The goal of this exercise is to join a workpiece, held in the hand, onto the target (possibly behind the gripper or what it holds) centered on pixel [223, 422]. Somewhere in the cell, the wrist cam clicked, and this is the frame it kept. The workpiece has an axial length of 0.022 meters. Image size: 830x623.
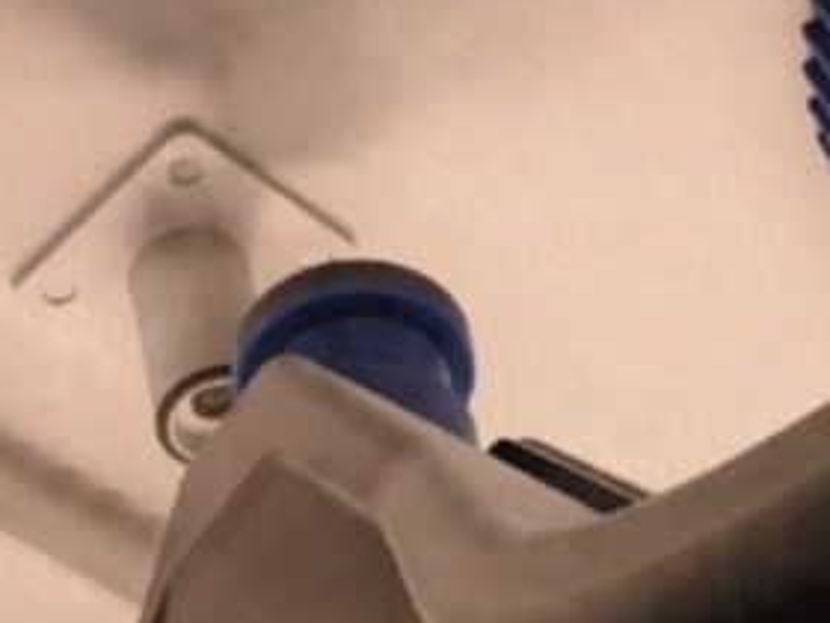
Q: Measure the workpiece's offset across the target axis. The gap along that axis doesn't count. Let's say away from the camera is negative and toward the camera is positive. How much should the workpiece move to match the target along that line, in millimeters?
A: -5 mm

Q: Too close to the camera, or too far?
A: Too close.

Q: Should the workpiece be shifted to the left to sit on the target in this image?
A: Yes

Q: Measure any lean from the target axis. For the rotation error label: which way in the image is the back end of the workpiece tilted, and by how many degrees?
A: Left, 7°

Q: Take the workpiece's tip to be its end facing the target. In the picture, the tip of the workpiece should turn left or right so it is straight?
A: left

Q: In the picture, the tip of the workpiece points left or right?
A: right
